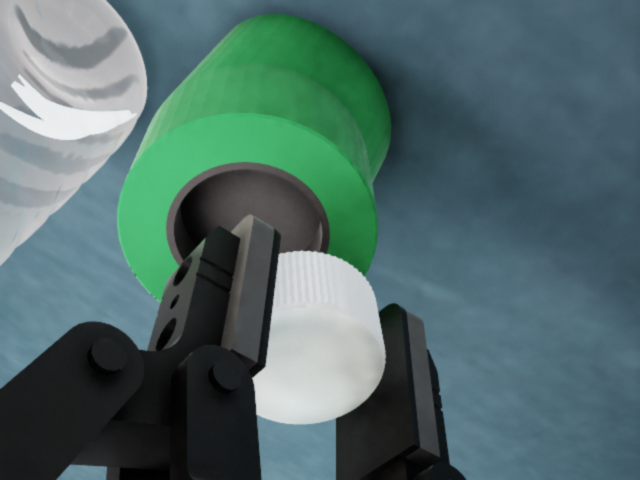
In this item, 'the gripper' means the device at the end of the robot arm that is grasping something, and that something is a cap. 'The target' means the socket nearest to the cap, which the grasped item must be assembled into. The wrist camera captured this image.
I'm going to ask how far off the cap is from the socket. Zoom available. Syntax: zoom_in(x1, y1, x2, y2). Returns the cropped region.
zoom_in(110, 90, 500, 480)
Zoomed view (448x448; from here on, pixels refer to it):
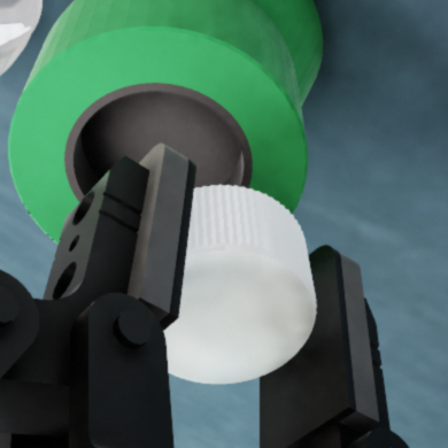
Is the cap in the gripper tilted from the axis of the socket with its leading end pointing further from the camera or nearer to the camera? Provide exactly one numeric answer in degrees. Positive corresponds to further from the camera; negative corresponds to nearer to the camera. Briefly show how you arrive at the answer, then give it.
If it were straight, the cap would be seen about 38° from end-on
It's seen about 39° from end-on
Its rear end leans 39 - 38 = 1° further from the camera, so its leading end points nearer to the camera
=> -1
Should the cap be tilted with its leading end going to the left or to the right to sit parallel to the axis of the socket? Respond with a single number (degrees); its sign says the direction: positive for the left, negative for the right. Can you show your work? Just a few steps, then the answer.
Leading end at (218, 255)
10 mm back along its center line: (221, 291)
If it were straight, that would be at (218, 290)
The difference has a component of 3.0 px to the right
At about 5.64 px/mm, that's 3.0 / 5.64 = 0.5 mm
Its rear end leans asin(0.5 / 10) = 3° that way, so its leading end points to the left
=> -3
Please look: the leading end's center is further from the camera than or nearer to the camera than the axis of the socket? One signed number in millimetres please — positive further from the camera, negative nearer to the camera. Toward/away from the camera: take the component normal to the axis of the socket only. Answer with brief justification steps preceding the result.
Leading end at (218, 255), socket at (158, 167)
Gap along the axis ≈ 21.9 mm
Pushed straight in, it lands at (219, 190)
Its miss has a component of 19.8 px further from the camera
Scale that way ≈ 4.05 px/mm
Offset = 19.8 / 4.05 = 4.9 mm
=> 4.9
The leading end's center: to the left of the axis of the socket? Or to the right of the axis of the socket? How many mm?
12.8 mm right
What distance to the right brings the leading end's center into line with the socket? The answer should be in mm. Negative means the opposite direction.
-12.8
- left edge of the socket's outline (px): (73, 161)
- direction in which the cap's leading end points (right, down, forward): [-0.07, -0.55, 0.83]
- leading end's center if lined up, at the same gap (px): (151, 230)
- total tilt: 3°
